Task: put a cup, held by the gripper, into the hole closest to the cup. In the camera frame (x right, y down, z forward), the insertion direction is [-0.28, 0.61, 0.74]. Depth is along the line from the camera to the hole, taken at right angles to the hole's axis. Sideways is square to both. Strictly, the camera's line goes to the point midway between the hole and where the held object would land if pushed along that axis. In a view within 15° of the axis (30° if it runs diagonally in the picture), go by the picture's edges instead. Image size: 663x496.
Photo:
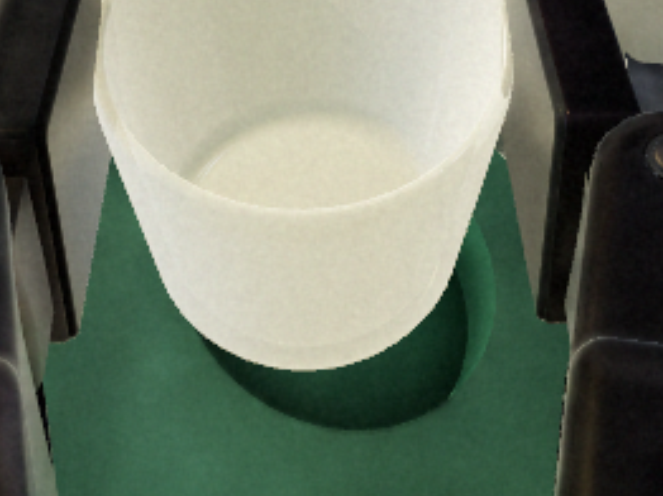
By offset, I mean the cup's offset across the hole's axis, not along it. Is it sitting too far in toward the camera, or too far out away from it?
Too far in toward the camera
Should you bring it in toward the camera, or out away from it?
Out away from it
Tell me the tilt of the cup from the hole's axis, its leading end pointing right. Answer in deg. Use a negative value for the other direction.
+13.5
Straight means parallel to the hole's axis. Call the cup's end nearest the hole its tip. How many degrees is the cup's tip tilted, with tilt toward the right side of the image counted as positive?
13.5°
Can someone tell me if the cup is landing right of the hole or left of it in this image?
It's landing left of it.
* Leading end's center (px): (307, 235)
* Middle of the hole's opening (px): (341, 267)
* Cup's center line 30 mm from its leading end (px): (304, 84)
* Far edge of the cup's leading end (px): (368, 123)
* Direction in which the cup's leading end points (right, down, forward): [-0.03, 0.64, 0.77]
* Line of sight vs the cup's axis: 28.4°
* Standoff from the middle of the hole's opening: 7.2 mm
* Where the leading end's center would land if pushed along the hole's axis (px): (292, 263)
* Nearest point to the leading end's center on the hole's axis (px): (358, 239)
